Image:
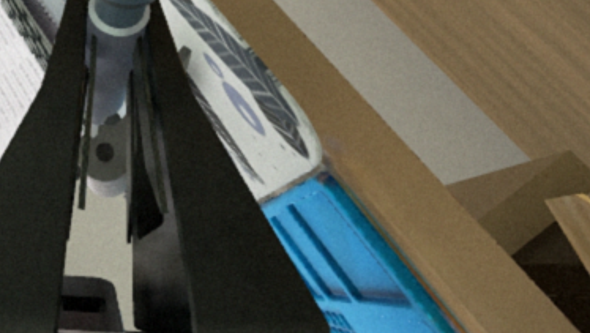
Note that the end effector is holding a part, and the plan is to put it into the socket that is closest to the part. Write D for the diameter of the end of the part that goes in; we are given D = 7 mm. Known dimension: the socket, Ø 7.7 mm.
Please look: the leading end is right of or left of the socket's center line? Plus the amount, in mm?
left, 3.0 mm
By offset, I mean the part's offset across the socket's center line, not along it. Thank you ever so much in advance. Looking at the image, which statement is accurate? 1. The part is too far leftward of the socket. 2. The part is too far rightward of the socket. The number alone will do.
1
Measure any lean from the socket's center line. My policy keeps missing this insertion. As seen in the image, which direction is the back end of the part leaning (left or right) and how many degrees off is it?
Right, 7 degrees
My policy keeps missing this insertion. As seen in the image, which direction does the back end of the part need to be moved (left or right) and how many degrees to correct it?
Left, 7 degrees
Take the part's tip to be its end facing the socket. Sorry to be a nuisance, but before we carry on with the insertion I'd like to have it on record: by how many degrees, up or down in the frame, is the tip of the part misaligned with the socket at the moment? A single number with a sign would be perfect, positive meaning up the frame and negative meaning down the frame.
-6°
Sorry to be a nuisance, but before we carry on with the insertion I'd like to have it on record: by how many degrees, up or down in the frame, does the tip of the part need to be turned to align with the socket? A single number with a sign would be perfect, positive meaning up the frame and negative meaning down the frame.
+6°
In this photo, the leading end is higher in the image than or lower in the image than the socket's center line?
lower
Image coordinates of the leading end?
x=92, y=137
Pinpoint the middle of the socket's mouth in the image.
x=104, y=152
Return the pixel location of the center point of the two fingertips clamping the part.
x=113, y=5
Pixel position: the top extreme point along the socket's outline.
x=104, y=142
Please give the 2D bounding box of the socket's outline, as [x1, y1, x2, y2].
[95, 142, 114, 161]
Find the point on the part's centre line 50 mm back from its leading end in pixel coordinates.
x=105, y=76
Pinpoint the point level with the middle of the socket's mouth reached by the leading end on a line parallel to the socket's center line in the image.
x=97, y=156
